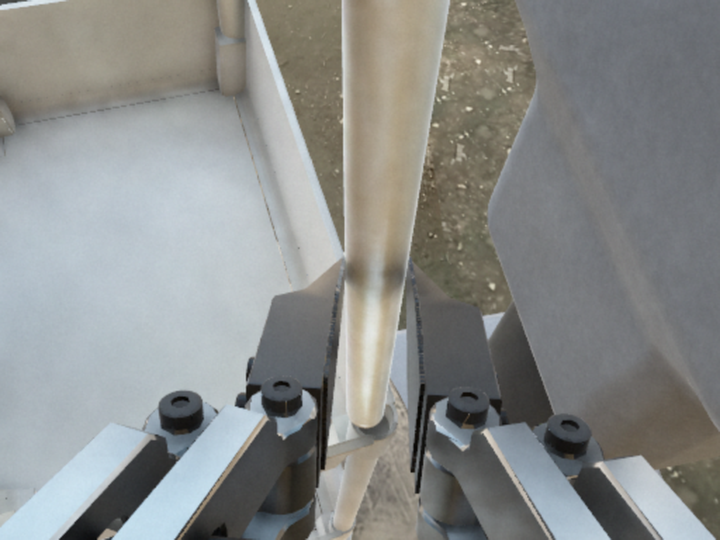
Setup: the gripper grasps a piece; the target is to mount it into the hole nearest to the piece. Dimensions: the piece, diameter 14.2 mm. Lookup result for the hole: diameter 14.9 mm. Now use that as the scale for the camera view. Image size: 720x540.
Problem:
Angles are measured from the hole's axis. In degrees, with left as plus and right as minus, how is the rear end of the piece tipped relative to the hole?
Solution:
+3°
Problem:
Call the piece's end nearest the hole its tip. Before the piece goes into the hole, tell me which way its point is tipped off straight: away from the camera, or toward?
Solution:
Away
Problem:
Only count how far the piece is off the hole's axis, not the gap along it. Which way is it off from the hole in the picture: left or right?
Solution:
Left
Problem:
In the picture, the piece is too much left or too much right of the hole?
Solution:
Too much left
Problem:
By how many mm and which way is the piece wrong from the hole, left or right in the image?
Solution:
4.0 mm left
